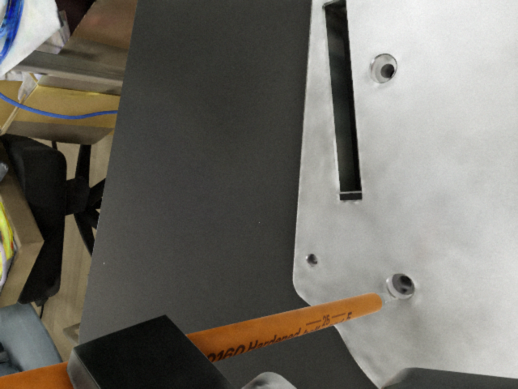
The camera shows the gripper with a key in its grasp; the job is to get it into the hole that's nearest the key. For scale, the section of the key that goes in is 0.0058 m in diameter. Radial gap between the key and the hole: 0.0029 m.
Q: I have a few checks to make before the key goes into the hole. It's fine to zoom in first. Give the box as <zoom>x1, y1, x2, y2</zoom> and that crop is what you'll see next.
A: <zoom>340, 250, 440, 350</zoom>
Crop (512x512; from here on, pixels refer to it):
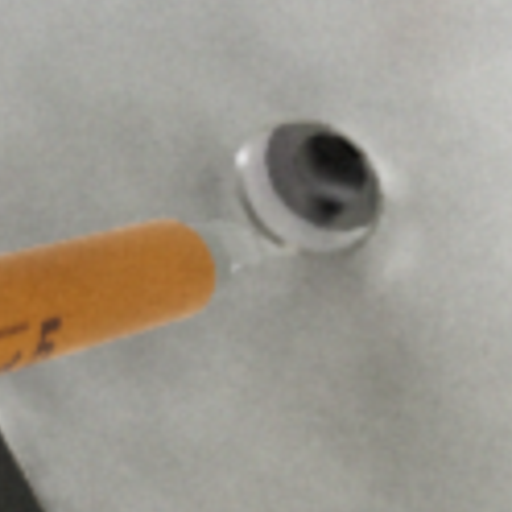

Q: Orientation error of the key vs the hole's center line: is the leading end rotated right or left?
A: Right

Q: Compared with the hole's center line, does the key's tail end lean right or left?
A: Left

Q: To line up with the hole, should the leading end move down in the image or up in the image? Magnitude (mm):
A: 0.2 mm down

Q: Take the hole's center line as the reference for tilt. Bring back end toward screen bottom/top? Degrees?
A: Toward screen bottom, 9°

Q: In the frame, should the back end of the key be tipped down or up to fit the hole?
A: down
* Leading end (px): [236, 250]
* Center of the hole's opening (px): [307, 188]
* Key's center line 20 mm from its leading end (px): [115, 283]
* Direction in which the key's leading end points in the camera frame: [0.69, 0.07, 0.72]
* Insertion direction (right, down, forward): [0.60, -0.09, 0.79]
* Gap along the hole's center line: 19.1 mm
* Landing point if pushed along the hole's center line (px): [308, 186]
